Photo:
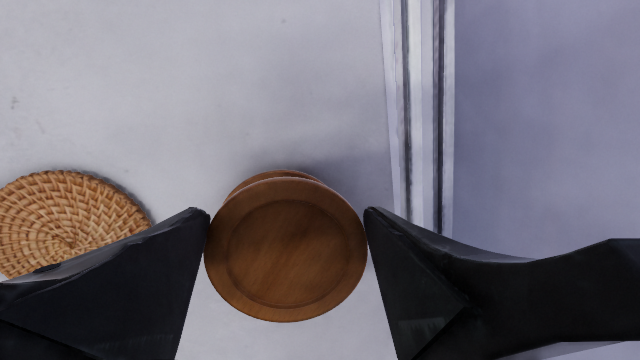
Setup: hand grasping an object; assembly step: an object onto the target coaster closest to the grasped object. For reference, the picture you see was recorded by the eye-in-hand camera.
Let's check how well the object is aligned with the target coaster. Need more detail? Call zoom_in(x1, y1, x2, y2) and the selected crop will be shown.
zoom_in(160, 60, 460, 360)
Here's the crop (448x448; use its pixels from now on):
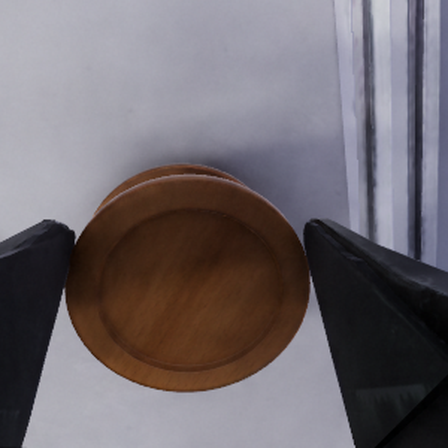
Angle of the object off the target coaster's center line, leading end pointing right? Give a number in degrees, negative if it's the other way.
0
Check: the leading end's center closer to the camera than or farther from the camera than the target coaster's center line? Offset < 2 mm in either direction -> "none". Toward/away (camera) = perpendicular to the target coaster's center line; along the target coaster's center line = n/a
closer
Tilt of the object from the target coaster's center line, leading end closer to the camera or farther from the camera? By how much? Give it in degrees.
closer, 2 degrees
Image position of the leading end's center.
(191, 285)
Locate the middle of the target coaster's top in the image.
(183, 261)
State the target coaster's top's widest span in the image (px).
197 px
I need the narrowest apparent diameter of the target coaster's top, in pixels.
177 px
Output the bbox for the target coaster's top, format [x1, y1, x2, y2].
[81, 167, 278, 344]
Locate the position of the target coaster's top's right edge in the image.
(279, 264)
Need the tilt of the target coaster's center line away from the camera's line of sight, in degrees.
27 degrees
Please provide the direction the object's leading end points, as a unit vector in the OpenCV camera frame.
[-0.10, -0.31, 0.95]
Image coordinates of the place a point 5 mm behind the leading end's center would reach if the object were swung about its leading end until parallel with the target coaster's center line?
(191, 292)
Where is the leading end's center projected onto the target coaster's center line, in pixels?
(180, 299)
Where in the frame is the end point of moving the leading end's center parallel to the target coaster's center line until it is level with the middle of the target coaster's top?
(192, 249)
